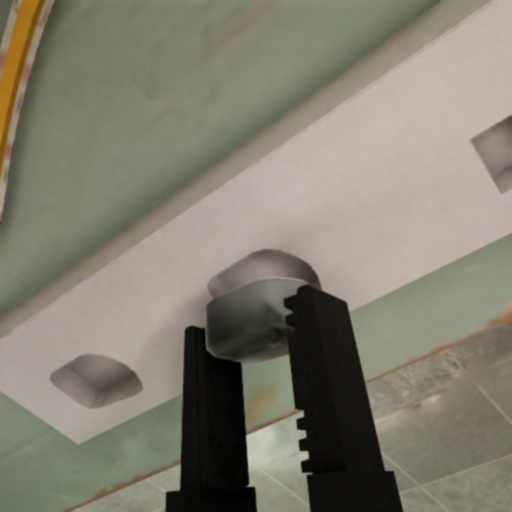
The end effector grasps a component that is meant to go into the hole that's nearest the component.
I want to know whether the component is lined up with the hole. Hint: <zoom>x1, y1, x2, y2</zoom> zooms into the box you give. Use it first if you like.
<zoom>120, 100, 380, 360</zoom>
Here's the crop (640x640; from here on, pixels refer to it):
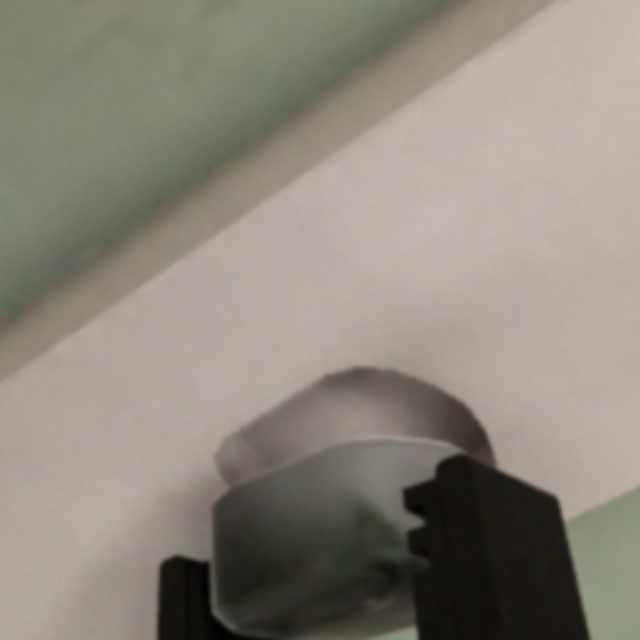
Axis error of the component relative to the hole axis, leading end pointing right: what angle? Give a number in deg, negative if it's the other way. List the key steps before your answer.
Leading end at (357, 476)
10 mm back along its center line: (366, 569)
If it were straight, that would be at (349, 542)
The difference has a component of 19.6 px right
At about 10.11 px/mm, that's 19.6 / 10.11 = 1.9 mm
Its rear end leans asin(1.9 / 10) = 11° that way, so its leading end points left
Answer: -11
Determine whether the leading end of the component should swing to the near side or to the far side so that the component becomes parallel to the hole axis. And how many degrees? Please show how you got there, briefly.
If it were straight, the component would be seen about 40° from end-on
It's seen about 69° from end-on
Its rear end leans 69 - 40 = 29° to the far side, so its leading end points to the near side
Answer: 29 degrees to the far side
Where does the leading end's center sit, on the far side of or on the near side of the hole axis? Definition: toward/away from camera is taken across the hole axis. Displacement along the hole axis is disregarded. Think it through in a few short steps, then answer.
Leading end at (357, 476), hole at (360, 464)
Gap along the axis ≈ 6.4 mm
Pushed straight in, it lands at (361, 439)
Its miss has a component of 25.6 px to the near side
Scale that way ≈ 7.19 px/mm
Offset = 25.6 / 7.19 = 3.6 mm
Answer: Near side
